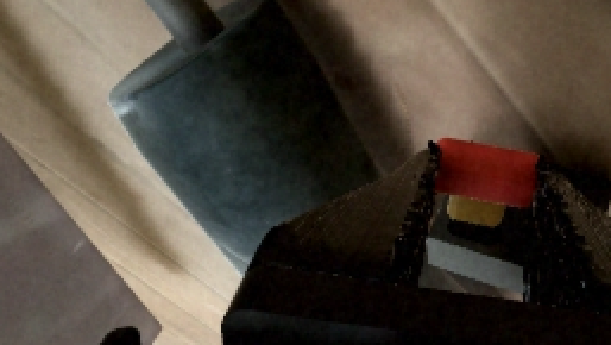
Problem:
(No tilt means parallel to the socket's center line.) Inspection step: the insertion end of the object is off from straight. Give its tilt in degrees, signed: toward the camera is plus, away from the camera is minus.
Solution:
-5°
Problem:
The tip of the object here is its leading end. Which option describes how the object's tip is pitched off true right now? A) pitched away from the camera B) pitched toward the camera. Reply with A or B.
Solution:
A
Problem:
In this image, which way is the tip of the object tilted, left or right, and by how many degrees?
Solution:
Left, 6 degrees
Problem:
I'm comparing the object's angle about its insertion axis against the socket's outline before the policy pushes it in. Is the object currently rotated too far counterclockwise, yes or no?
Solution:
Yes.
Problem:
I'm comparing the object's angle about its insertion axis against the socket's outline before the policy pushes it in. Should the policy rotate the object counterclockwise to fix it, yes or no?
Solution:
No.
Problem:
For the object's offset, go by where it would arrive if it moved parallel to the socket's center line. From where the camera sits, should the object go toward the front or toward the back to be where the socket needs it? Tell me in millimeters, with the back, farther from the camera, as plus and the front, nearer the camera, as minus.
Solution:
+2.0 mm
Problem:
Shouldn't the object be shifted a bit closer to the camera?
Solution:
No
